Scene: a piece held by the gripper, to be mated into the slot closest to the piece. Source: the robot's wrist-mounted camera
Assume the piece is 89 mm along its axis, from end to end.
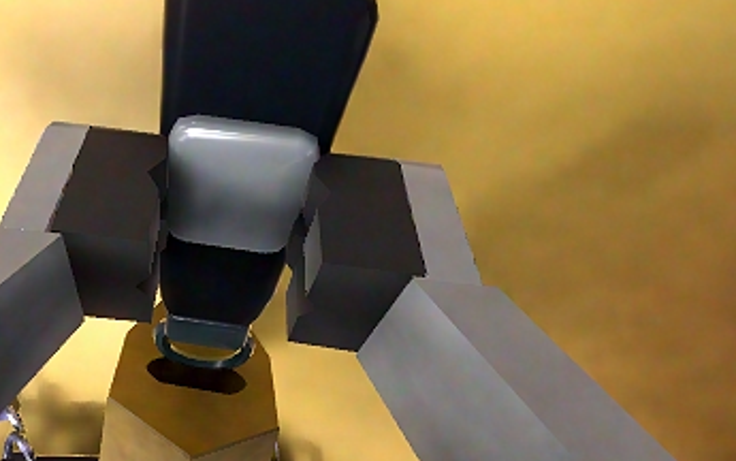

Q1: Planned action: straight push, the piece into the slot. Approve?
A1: Not yet. Tilt the piece's tail end 26° away from the camera, pivoting on its leading end. Then push it straight in.
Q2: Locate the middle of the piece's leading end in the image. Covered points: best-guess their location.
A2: (198, 365)
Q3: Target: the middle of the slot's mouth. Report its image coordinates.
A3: (196, 374)
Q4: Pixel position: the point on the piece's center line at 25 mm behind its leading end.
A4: (209, 312)
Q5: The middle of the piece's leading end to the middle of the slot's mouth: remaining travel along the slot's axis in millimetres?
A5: 3 mm
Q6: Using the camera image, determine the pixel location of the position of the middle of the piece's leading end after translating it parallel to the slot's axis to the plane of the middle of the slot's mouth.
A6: (196, 374)
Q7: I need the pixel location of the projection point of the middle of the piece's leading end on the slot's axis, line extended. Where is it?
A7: (198, 365)
